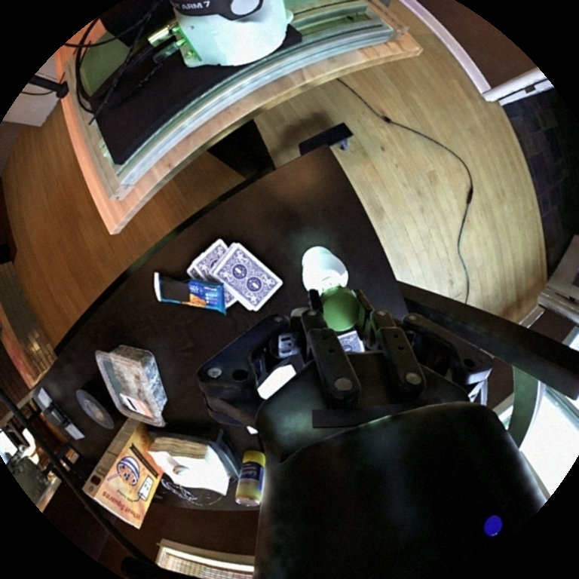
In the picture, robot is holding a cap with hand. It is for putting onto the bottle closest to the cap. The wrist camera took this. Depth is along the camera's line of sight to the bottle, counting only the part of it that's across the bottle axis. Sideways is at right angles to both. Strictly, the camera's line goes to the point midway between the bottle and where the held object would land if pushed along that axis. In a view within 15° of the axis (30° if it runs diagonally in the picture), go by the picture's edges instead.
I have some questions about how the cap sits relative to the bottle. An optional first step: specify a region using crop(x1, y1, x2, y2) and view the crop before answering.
crop(280, 250, 380, 350)
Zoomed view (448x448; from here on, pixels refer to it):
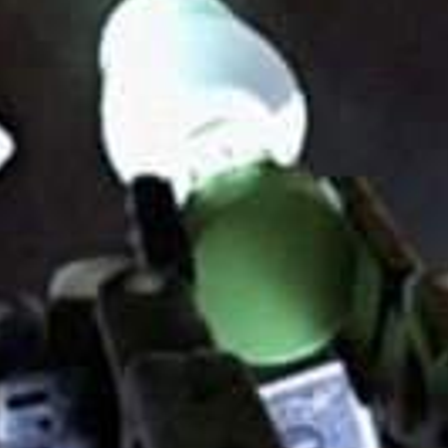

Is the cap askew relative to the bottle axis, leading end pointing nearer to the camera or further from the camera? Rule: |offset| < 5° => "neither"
neither

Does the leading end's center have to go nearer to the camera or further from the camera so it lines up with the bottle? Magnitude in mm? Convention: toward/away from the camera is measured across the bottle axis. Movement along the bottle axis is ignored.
4.2 mm further

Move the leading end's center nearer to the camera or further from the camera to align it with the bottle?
Further
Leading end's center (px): (254, 242)
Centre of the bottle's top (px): (246, 213)
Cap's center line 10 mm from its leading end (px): (266, 266)
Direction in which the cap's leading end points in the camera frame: [0.03, -0.29, 0.96]
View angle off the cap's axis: 23°
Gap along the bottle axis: 23.6 mm
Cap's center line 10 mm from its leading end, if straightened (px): (265, 267)
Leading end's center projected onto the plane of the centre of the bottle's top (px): (233, 195)
